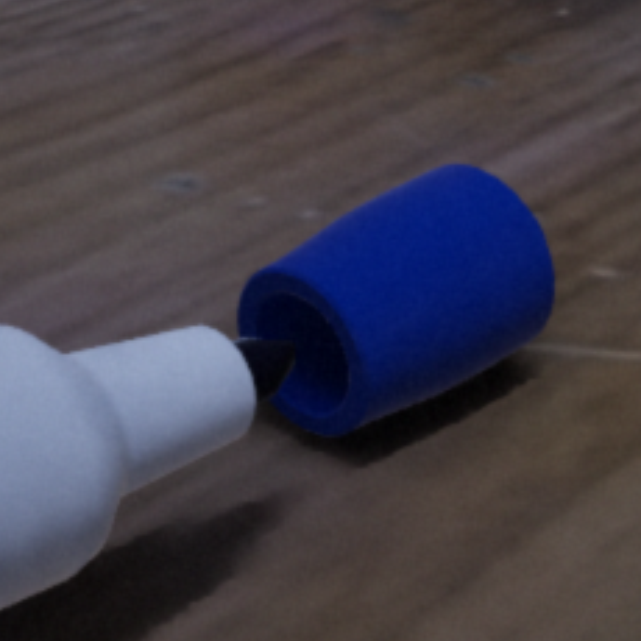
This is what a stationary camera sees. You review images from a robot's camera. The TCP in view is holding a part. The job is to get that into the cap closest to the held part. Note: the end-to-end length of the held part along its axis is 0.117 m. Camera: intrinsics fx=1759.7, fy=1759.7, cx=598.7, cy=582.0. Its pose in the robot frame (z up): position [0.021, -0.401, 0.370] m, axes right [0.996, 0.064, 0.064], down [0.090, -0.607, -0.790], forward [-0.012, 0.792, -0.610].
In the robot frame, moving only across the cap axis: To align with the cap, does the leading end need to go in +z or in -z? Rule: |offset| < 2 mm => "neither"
-z
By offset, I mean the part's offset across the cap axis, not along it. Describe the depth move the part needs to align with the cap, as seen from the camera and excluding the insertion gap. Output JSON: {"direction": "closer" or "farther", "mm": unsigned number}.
{"direction": "farther", "mm": 8.3}
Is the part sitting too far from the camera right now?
No
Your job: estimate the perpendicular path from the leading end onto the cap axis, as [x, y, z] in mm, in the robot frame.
[-5.5, 3.5, -5.2]
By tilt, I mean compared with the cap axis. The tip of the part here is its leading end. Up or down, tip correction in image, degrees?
Up 6°
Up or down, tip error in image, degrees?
Down 6°
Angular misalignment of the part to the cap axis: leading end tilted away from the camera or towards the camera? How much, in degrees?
away, 5°
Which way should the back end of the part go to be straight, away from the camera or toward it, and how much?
Away from the camera, 5 degrees.
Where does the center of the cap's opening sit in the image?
(299, 355)
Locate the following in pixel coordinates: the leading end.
(294, 359)
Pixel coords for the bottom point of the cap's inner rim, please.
(331, 411)
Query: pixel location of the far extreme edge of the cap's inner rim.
(266, 372)
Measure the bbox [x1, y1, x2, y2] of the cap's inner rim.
[254, 294, 346, 413]
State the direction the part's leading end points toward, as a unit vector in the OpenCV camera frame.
[0.59, -0.35, 0.73]
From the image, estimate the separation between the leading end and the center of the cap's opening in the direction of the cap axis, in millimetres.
7.0 mm
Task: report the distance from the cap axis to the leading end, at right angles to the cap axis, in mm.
8.3 mm
